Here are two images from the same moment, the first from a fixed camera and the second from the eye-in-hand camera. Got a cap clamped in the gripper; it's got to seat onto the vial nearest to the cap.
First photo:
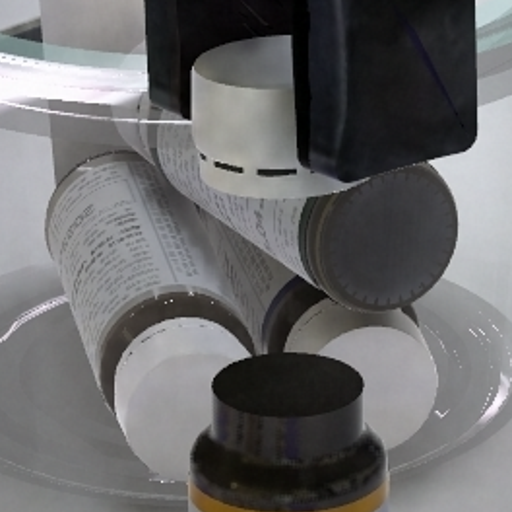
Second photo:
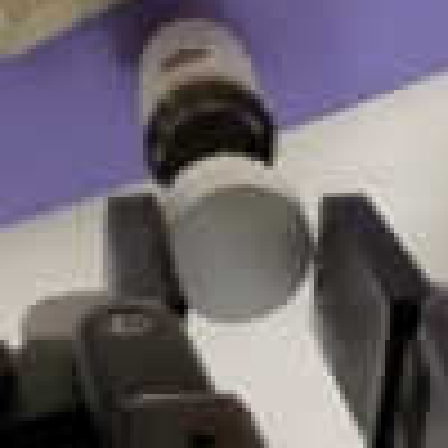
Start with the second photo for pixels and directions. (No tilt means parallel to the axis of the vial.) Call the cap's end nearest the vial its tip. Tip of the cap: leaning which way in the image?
Left
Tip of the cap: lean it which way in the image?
Right
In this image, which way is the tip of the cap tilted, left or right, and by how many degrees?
Left, 4 degrees
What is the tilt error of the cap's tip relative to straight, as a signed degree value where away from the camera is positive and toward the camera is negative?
-2°
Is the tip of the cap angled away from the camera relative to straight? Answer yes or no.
no
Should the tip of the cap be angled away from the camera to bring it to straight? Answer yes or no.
yes
